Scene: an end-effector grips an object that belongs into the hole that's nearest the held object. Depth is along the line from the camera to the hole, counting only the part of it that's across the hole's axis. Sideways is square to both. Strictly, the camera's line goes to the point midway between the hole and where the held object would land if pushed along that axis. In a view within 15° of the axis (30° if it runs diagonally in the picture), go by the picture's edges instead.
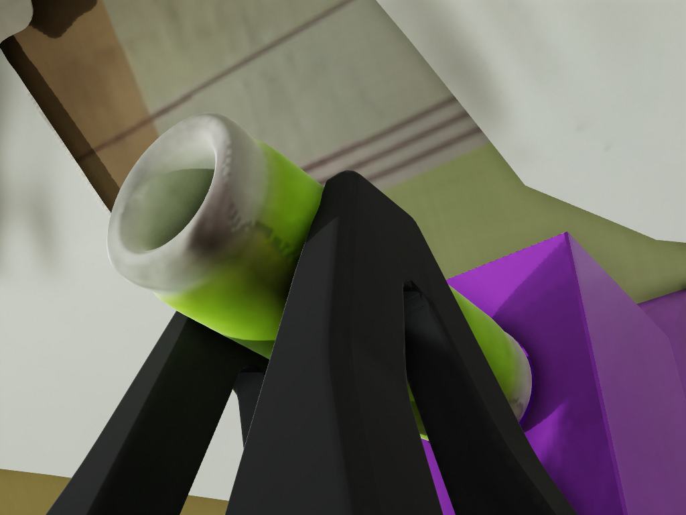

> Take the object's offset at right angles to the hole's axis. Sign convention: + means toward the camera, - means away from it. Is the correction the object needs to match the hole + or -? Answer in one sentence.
The correction is -.
